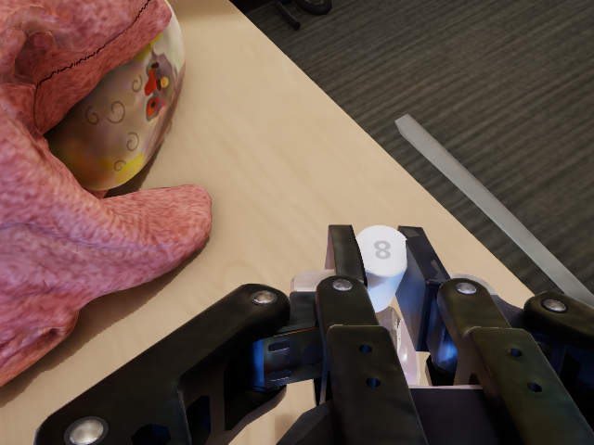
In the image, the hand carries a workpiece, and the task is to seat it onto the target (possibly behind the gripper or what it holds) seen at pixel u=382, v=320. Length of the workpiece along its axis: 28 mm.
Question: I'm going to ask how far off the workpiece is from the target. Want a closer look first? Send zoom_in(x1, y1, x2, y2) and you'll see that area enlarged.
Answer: zoom_in(300, 220, 460, 380)
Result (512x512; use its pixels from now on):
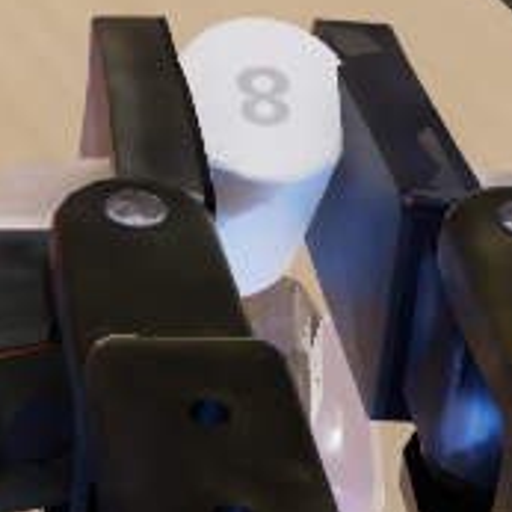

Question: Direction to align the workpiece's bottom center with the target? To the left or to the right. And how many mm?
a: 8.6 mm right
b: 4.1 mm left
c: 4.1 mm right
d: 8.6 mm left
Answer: c

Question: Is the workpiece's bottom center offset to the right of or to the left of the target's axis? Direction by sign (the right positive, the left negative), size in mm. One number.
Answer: -4.1

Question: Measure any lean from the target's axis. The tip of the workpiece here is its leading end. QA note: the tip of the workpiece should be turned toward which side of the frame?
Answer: Right

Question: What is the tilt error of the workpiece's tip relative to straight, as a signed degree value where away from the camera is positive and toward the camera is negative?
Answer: +5°

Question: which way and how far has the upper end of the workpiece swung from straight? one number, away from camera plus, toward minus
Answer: -5°

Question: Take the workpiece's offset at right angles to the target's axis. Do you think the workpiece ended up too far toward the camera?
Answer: Yes

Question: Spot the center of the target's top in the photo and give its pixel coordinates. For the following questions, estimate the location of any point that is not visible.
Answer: (264, 320)

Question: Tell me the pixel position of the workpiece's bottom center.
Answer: (216, 218)

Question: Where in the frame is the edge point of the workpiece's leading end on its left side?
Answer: (131, 218)

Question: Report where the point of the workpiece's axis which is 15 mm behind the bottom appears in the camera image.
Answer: (240, 156)

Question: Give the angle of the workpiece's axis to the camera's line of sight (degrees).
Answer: 25

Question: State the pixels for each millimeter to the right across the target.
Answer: 8.4

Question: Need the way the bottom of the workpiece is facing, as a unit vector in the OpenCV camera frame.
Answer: [-0.04, 0.51, 0.86]

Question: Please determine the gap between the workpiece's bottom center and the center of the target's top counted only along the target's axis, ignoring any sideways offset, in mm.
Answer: 31.9

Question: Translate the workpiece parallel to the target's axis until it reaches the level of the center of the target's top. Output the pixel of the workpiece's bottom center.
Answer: (231, 344)
